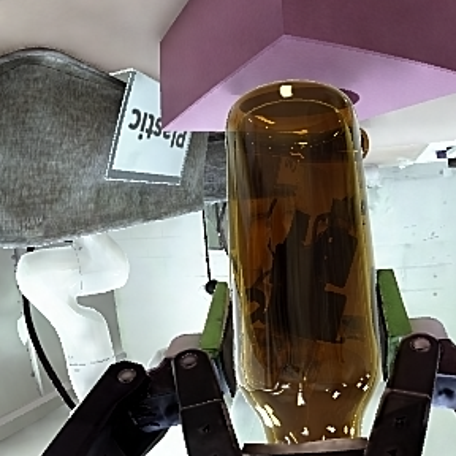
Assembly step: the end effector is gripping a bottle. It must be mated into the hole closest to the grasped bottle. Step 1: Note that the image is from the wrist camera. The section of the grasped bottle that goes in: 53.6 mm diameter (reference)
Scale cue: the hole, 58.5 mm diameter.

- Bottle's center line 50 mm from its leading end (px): (299, 229)
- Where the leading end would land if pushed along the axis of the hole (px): (288, 87)
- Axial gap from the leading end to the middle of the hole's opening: 9.2 mm
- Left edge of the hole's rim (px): (239, 109)

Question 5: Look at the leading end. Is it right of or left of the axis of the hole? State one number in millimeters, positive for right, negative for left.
-4.1
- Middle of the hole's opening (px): (299, 104)
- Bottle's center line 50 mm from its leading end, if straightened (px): (300, 231)
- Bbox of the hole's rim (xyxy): [239, 87, 359, 117]
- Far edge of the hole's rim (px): (300, 116)

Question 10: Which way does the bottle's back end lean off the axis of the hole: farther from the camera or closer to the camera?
Closer

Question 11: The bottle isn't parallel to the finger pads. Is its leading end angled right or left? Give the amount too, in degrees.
0°
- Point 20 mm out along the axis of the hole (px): (302, 144)

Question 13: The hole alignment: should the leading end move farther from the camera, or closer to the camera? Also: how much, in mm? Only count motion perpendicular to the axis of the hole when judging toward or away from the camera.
Unclear from this view: probably between 27.0 mm farther and 42.0 mm farther. I'd look again from closer, or from another side.
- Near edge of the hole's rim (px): (298, 87)
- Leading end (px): (290, 108)
